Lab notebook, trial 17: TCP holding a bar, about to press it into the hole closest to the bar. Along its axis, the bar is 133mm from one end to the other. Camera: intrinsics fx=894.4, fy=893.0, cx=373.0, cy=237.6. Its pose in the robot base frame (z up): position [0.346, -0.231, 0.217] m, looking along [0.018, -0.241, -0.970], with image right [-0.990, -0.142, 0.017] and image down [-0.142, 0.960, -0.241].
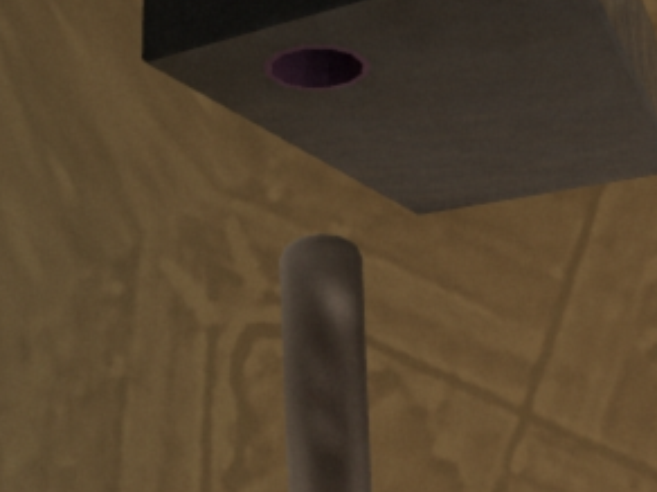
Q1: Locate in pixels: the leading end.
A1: [319, 233]

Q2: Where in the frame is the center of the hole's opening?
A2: [317, 69]

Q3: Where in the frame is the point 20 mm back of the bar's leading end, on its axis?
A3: [326, 371]

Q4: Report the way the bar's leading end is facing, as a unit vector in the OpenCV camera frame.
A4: [-0.05, -1.00, 0.03]

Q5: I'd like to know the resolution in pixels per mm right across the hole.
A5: 6.5

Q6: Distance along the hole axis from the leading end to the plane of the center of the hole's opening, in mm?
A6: 27.0 mm

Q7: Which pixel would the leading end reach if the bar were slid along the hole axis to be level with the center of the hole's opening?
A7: [313, 62]

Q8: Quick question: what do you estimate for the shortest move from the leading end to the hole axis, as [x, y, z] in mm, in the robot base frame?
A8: [-0.4, -0.1, -2.5]

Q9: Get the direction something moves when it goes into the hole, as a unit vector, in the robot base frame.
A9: [0.19, -0.98, 0.00]

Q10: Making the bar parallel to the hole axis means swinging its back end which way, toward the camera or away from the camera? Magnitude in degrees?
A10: 12 degrees toward

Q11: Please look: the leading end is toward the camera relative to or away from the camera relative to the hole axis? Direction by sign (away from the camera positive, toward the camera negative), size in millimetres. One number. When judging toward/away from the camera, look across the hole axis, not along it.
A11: -2.4

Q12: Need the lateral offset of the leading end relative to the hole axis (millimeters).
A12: 2.5
